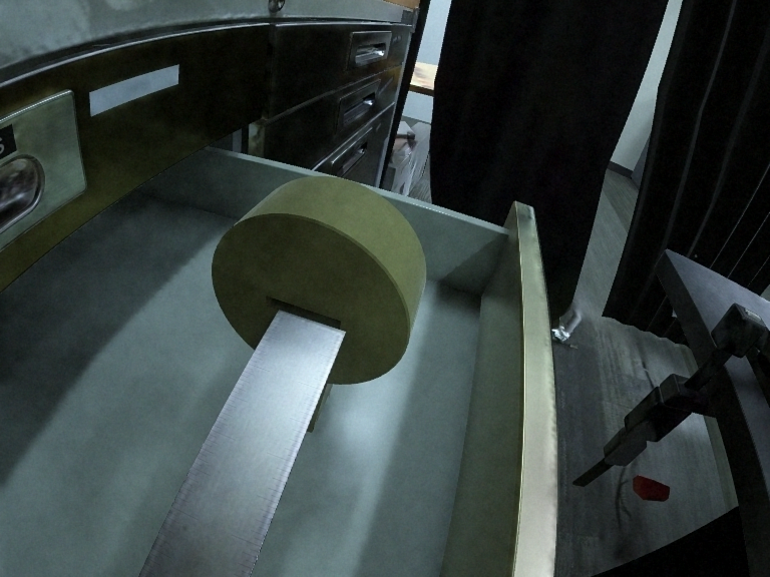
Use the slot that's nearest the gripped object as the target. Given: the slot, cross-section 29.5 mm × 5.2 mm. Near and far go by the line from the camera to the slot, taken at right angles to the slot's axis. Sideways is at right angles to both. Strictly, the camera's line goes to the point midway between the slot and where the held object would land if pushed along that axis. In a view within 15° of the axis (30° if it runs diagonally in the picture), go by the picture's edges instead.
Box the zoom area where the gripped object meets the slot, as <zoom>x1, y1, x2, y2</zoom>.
<zoom>100, 207, 470, 577</zoom>
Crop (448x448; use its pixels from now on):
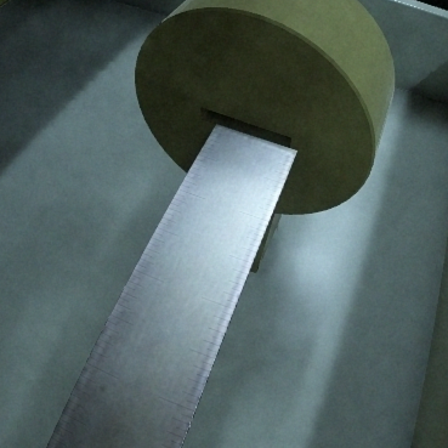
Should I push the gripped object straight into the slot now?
No. Swing the gripped object's back end 2.8° to the left, pivoting on its leading end. Move the gripped object 4.5 mm to the left and 2.9 mm away from the viewer. Then push it straight in.
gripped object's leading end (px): (256, 138)
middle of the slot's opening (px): (244, 128)
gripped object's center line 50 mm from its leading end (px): (184, 287)
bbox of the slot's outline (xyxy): [200, 106, 291, 149]
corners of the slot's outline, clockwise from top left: (200, 106), (291, 137), (289, 149), (200, 119)
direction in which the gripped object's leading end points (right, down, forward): [0.22, -0.63, 0.74]
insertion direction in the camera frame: [0.25, -0.59, 0.77]
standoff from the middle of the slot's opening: 3.4 mm
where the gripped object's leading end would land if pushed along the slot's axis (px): (260, 130)
